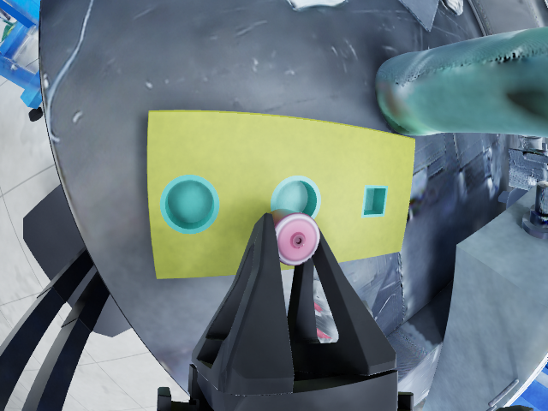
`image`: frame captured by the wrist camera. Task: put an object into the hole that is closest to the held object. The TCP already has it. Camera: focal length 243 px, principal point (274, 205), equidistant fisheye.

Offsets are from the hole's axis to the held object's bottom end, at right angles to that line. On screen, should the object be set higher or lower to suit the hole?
higher
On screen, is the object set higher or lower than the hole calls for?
lower
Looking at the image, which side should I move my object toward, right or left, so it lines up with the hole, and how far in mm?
Right, 14 mm
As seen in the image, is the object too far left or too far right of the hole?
Too far left
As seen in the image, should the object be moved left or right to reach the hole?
Right
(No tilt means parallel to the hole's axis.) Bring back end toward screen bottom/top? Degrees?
Toward screen bottom, 7°
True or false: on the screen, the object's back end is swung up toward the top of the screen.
True
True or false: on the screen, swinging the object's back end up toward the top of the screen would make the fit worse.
True
